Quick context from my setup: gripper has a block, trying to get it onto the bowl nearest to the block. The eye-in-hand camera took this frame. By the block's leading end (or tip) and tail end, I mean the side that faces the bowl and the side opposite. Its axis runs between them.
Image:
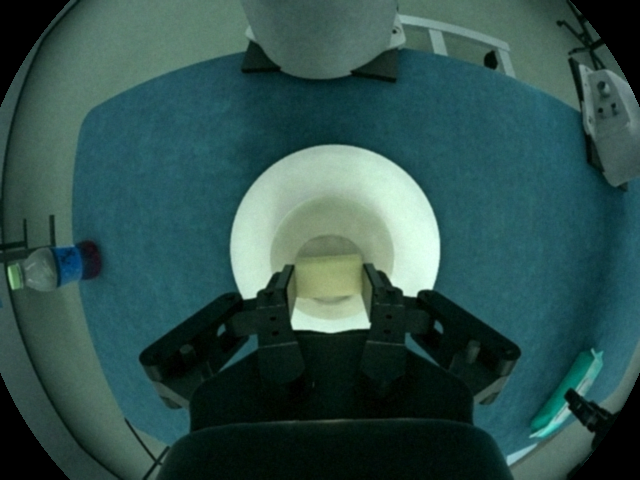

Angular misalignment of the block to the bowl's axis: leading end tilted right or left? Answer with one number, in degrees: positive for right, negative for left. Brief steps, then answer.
Leading end at (328, 272)
10 mm back along its center line: (328, 277)
If it were straight, that would be at (327, 276)
The difference has a component of 1.1 px right
At about 1.56 px/mm, that's 1.1 / 1.56 = 0.7 mm
Its tail end leans asin(0.7 / 10) = 4° that way, so its leading end points left
Final answer: -4
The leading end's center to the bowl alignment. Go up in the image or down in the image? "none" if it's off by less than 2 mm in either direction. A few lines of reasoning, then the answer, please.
Leading end at (328, 272), bowl at (329, 270)
Gap along the axis ≈ 5.3 mm
Pushed straight on, it lands at (329, 270)
Its miss has a component of 0.4 px down in the image
Scale that way ≈ 1.38 px/mm
Offset = 0.4 / 1.38 = 0.3 mm
Final answer: none
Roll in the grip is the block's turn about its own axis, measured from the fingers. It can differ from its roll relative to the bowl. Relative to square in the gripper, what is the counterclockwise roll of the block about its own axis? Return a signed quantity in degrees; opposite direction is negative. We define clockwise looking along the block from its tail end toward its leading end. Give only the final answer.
3
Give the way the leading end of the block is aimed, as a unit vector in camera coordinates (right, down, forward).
[0.02, -0.20, 0.98]
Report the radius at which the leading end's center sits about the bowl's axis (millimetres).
0.4
